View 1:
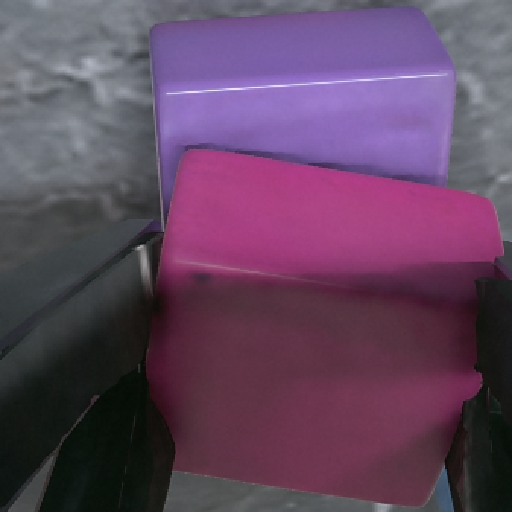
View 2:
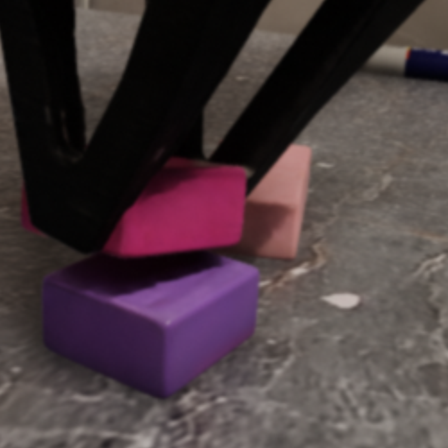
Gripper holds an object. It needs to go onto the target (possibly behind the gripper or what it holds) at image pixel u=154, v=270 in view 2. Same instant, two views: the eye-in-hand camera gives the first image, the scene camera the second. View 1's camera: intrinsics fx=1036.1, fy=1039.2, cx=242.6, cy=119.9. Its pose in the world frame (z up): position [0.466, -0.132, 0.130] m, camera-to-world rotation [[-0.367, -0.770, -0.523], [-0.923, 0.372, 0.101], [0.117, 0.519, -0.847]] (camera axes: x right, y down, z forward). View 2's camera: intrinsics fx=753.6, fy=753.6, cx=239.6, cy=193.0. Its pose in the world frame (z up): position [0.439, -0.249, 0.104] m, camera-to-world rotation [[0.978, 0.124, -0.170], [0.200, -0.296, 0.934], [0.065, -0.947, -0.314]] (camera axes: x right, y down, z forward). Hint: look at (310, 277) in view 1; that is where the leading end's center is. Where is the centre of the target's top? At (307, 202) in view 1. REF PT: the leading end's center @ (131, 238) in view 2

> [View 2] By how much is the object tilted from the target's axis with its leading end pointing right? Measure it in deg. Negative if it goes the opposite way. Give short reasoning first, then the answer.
Leading end at (131, 238)
10 mm back along its center line: (135, 186)
If it were straight, that would be at (132, 188)
The difference has a component of 2.6 px right
At about 5.36 px/mm, that's 2.6 / 5.36 = 0.5 mm
Its back end leans asin(0.5 / 10) = 3° that way, so its leading end points left
=> -3
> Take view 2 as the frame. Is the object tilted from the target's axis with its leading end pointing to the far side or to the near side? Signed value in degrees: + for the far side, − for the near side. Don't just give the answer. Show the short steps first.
If it were straight, the object would be seen about 68° from end-on
It's seen about 80° from end-on
Its back end leans 80 - 68 = 12° to the far side, so its leading end points to the near side
=> -12
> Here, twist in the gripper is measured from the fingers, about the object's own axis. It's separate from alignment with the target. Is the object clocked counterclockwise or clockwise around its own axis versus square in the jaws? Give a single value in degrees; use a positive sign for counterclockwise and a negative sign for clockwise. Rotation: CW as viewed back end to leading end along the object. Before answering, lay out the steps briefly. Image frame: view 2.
Across its leading end, its midline runs from (66, 244) to (187, 233)
Square in the fingers, that would run from (77, 246) to (176, 231)
So it's rolled about 11° clockwise
=> -11
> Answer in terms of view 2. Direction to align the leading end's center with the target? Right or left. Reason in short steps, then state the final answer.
Leading end at (131, 238), target at (154, 270)
Gap along the axis ≈ 4.8 mm
Pushed straight on, it lands at (131, 261)
Its miss has a component of 24.0 px left
Scale that way ≈ 5.28 px/mm
Offset = 24.0 / 5.28 = 4.5 mm
=> right
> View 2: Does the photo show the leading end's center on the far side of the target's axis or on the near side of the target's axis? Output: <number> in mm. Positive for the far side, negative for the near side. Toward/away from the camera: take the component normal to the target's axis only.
4.1
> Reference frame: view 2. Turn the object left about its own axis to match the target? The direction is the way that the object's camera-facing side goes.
no
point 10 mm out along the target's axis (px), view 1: (325, 263)
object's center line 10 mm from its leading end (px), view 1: (308, 353)
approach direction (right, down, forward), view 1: [-0.12, -0.52, 0.85]
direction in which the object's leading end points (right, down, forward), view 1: [0.08, -0.60, 0.80]
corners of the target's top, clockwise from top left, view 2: (38, 274), (144, 229), (262, 266), (168, 324)
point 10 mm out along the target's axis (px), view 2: (156, 220)
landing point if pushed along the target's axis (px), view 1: (303, 248)
